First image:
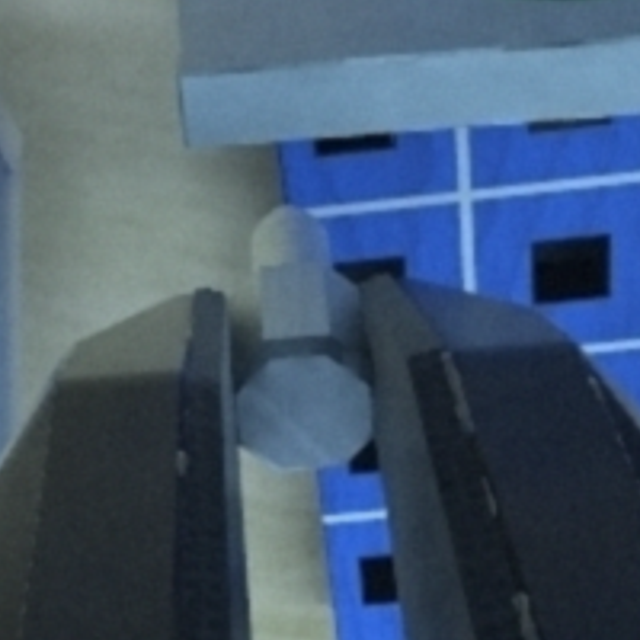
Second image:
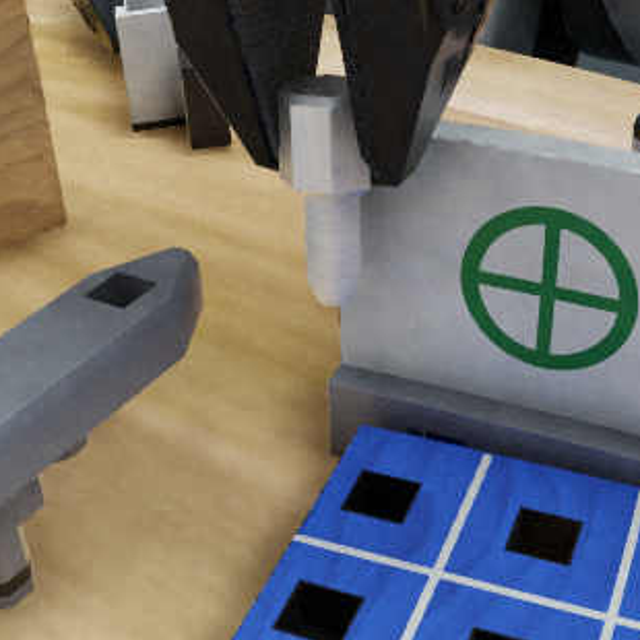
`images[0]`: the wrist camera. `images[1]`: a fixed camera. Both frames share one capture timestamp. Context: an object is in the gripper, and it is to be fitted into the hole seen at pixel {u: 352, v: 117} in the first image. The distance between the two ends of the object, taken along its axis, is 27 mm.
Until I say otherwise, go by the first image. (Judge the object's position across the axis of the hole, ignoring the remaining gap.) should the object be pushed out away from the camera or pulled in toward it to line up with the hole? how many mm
pushed out away from the camera, 5 mm

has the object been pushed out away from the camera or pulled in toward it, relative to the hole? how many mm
pulled in toward the camera, 5 mm

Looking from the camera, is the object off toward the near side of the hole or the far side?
Near side

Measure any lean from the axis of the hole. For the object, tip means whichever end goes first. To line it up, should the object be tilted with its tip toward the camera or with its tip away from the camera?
Tilt it 5° with its tip toward the camera.

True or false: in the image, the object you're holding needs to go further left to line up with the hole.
False

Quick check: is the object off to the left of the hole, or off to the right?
It's off to the left.
